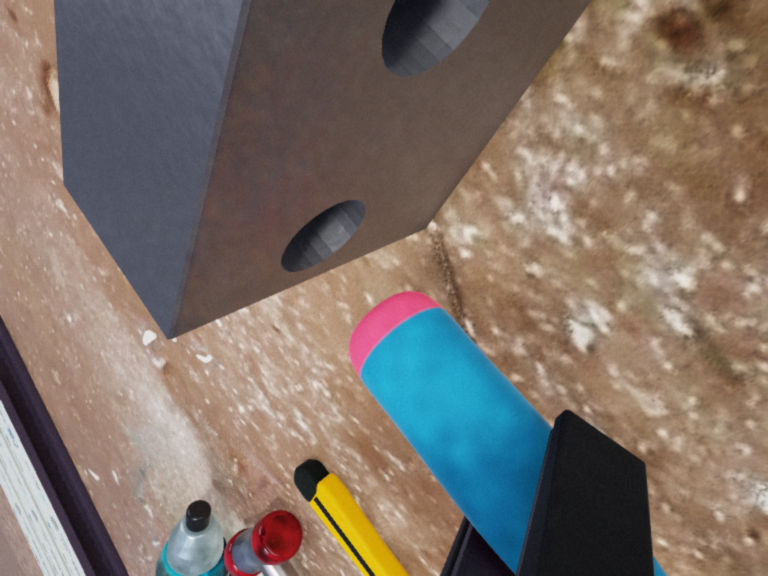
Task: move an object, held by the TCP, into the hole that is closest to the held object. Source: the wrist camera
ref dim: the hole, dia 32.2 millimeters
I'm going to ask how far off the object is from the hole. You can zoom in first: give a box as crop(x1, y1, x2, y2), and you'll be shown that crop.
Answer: crop(180, 60, 620, 500)
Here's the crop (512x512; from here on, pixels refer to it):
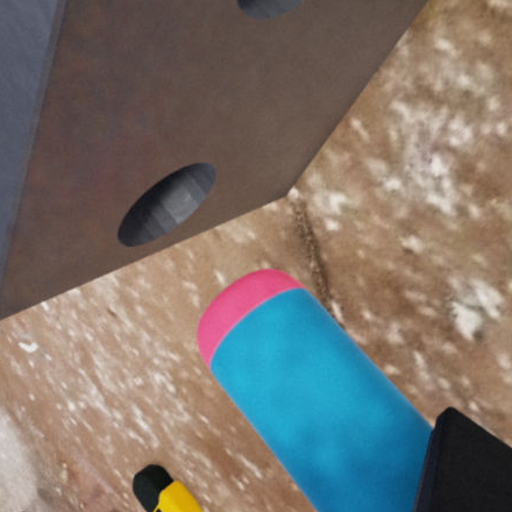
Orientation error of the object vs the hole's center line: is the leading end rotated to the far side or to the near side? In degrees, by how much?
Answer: far side, 14 degrees
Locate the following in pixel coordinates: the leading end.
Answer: (237, 304)
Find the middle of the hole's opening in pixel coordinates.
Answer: (168, 206)
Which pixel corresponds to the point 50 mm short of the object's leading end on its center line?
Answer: (371, 464)
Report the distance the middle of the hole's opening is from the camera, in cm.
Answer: 16.0 cm
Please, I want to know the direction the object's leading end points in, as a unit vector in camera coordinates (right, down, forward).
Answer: [-0.58, -0.67, 0.46]
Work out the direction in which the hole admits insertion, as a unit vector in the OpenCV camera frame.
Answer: [-0.62, -0.75, 0.24]
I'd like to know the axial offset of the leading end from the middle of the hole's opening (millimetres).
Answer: 32 mm
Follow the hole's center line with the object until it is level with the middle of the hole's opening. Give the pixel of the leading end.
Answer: (162, 212)
